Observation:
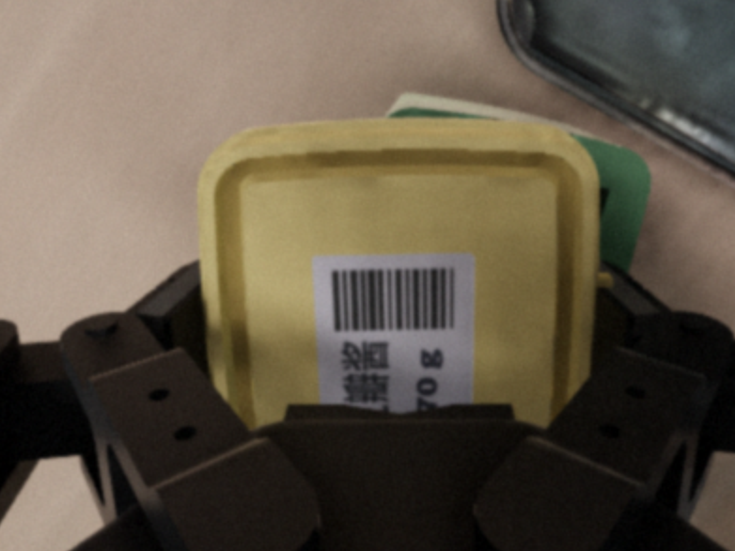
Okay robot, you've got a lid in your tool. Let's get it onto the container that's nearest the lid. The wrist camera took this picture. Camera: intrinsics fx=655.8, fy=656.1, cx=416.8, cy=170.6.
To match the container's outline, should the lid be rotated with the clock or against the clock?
with
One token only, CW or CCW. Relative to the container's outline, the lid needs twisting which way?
CW
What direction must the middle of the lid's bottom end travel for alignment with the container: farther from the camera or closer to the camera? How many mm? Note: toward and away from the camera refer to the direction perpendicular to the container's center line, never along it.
farther, 7.7 mm
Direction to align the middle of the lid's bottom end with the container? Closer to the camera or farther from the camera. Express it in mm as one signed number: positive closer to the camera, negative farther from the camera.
-7.7
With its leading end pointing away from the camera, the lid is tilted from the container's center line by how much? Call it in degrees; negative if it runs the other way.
+1
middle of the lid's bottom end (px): [410, 340]
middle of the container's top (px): [483, 287]
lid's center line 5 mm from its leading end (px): [410, 354]
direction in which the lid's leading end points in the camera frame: [-0.03, -0.27, 0.96]
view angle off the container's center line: 27°
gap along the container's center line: 32.5 mm
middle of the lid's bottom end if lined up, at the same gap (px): [503, 361]
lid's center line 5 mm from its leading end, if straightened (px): [410, 354]
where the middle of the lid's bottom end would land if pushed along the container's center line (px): [407, 269]
